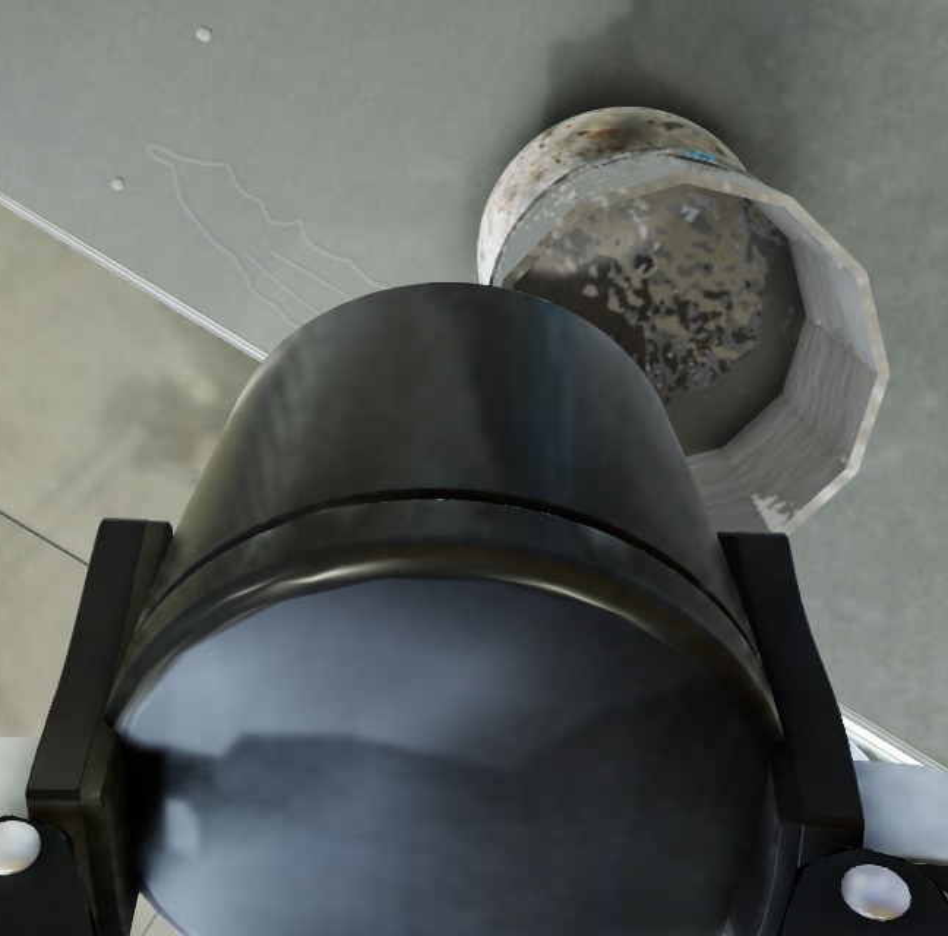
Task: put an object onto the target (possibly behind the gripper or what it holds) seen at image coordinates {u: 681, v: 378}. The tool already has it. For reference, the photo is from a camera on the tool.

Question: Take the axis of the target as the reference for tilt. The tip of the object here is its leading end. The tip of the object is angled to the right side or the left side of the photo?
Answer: It is angled to the left side.
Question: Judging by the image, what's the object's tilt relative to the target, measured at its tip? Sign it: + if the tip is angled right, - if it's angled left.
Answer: -2.5°
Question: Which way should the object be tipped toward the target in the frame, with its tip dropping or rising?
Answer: dropping
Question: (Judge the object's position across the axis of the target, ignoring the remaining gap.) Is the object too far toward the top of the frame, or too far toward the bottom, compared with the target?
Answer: Too far toward the bottom
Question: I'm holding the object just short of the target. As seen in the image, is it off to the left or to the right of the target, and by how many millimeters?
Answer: To the left, 27.6 mm
